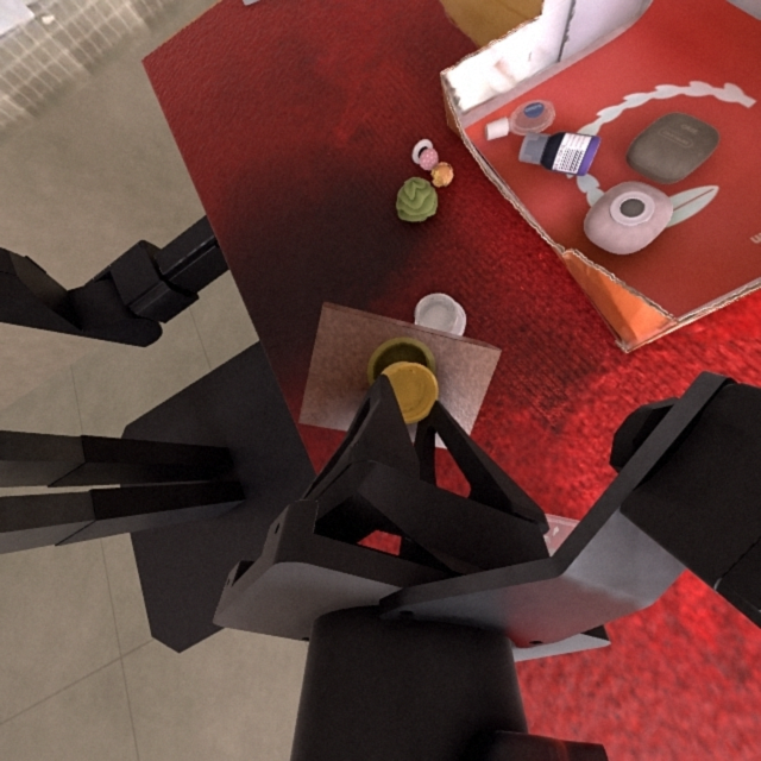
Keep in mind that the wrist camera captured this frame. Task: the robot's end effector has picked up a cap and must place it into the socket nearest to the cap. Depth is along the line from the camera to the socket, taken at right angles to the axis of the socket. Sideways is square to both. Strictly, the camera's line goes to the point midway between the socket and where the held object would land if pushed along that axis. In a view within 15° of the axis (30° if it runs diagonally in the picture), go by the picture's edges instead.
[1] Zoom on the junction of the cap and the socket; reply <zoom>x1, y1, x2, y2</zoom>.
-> <zoom>320, 300, 470, 450</zoom>
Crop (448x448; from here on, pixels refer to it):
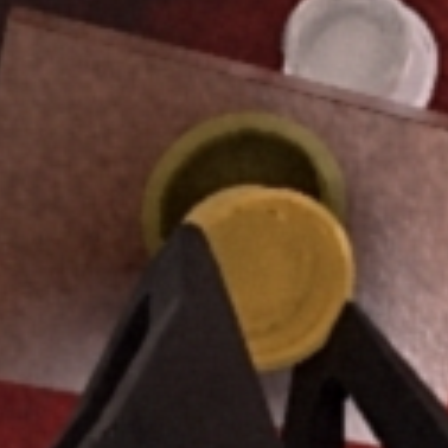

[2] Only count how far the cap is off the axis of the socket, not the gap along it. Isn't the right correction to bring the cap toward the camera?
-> Yes

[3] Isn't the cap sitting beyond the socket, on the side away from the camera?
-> Yes

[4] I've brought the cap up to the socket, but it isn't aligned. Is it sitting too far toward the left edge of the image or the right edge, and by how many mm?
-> The left edge, 5.0 mm

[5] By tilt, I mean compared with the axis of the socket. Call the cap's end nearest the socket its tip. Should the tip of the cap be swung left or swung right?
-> It should be swung right.

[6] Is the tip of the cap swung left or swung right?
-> It's swung left.
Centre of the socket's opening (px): (245, 214)
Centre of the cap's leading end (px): (244, 265)
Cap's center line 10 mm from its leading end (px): (262, 277)
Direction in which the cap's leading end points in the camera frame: [-0.25, -0.19, 0.95]
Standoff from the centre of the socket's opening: 5.3 mm
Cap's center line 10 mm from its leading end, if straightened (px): (254, 285)
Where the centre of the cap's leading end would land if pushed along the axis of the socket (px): (238, 256)
